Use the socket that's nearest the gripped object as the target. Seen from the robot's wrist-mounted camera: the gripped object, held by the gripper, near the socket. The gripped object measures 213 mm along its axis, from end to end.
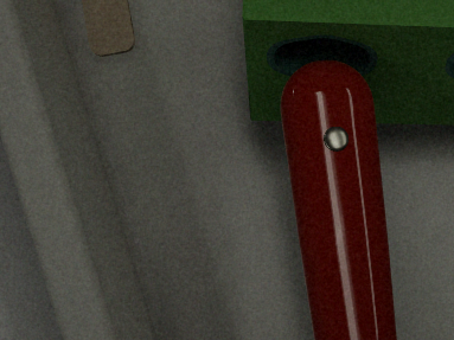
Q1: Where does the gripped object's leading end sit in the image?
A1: (321, 61)

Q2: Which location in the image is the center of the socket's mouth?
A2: (322, 59)

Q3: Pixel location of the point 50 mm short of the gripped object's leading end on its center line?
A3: (351, 309)

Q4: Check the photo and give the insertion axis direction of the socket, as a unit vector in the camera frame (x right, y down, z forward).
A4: [-0.04, -0.94, 0.34]

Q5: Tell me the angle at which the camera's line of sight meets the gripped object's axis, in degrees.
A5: 74 degrees

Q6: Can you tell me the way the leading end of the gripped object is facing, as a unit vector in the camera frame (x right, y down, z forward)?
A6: [-0.12, -0.99, 0.00]

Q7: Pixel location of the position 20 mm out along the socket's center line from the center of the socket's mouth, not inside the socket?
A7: (324, 144)

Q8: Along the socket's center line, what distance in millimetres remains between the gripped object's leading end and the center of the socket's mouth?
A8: 3.3 mm

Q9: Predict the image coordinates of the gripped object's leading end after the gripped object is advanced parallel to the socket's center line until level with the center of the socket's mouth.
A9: (321, 47)

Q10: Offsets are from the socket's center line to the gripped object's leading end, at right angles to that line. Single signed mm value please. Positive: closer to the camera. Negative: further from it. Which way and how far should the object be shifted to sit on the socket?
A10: -3.9

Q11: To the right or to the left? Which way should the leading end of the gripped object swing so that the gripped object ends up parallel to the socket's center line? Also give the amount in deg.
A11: right, 6 degrees

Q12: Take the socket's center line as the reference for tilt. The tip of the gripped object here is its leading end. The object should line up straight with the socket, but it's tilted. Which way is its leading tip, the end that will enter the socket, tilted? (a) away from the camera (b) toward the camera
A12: b

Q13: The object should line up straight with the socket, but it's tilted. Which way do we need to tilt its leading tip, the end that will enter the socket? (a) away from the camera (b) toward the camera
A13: a
